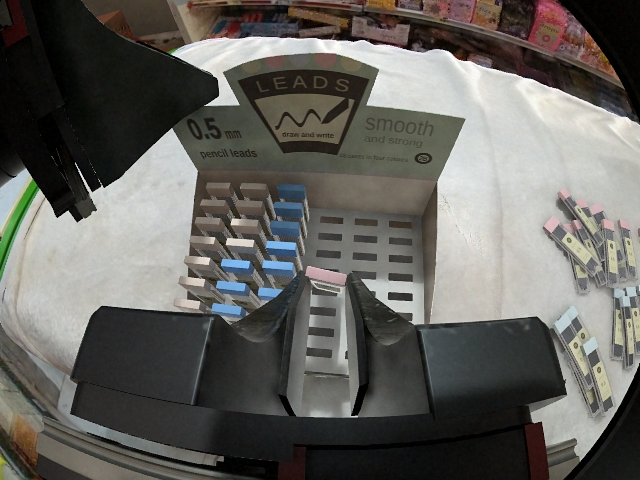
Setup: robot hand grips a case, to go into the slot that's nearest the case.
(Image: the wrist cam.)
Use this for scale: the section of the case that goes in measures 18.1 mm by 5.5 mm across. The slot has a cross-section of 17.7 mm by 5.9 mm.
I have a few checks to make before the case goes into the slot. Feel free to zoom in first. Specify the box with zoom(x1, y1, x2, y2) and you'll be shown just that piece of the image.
zoom(290, 240, 390, 340)
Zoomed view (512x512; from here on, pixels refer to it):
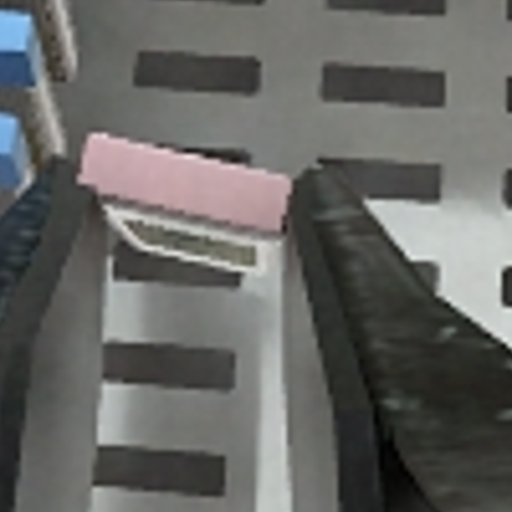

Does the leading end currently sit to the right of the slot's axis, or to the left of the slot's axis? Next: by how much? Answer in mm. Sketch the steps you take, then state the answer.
Leading end at [207, 243], slot at [178, 264]
Gap along the axis ≈ 8.1 mm
Pushed straight in, it lands at [209, 261]
Its miss has a component of 31.0 px to the right
Scale that way ≈ 7.47 px/mm
Offset = 31.0 / 7.47 = 4.1 mm
=> 4.1 mm right

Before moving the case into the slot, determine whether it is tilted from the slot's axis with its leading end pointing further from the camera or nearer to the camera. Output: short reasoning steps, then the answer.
If it were straight, the case would be seen about 18° from end-on
It's seen about 4° from end-on
Its top leans 18 - 4 = 14° nearer to the camera, so its leading end points further from the camera
=> Further

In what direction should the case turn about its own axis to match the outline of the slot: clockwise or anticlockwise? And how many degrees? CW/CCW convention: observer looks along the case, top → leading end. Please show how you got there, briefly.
Across its leading end, its midline runs from [139, 228] to [276, 259]
Matched to the slot, that would run from [138, 238] to [277, 249]
So it's rolled about 8° clockwise
=> 8° anticlockwise

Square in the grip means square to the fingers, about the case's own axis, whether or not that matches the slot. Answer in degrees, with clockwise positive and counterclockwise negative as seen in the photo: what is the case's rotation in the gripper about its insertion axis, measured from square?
+12°

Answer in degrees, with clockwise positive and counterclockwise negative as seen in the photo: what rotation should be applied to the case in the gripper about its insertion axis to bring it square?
-12°

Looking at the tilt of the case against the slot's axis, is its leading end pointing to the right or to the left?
Right
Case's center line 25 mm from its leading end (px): [201, 228]
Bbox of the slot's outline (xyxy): [110, 238, 246, 290]
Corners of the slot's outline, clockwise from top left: [114, 238], [246, 248], [242, 290], [110, 280]
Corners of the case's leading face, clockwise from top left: [144, 208], [280, 238], [271, 279], [135, 248]
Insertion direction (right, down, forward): [0.05, 0.44, 0.90]
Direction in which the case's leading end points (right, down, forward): [0.06, 0.22, 0.97]
